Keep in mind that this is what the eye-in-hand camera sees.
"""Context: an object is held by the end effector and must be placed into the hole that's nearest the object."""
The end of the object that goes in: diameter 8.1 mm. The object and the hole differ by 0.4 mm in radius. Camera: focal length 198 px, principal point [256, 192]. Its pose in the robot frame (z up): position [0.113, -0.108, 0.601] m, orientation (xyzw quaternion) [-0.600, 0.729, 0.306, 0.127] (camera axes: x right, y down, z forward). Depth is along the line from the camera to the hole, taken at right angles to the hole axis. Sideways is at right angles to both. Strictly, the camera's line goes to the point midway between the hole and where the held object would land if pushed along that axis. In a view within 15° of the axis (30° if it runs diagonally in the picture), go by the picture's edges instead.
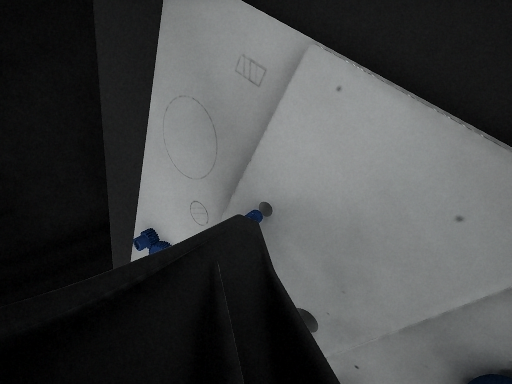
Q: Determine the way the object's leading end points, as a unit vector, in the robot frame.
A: [-0.06, 0.18, -0.98]

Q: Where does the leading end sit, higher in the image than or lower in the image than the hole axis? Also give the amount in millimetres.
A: 0 mm

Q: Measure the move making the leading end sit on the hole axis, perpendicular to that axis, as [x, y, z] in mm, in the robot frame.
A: [2.9, -5.5, 0.0]

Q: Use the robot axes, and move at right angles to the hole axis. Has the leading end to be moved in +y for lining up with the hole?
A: no

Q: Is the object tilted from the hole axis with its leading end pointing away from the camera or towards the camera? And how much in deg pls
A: 10.7° away

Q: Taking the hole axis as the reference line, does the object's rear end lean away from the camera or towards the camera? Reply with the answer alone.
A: towards

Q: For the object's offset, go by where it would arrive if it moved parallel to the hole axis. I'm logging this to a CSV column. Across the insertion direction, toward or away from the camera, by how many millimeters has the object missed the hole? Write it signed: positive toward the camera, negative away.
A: -6

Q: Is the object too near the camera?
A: No
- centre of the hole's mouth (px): [265, 209]
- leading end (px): [256, 216]
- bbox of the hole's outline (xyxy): [258, 201, 272, 216]
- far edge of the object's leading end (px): [251, 219]
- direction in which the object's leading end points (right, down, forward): [0.41, -0.22, 0.88]
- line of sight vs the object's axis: 31.5°
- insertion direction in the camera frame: [0.55, -0.29, 0.78]
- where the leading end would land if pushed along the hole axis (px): [258, 214]
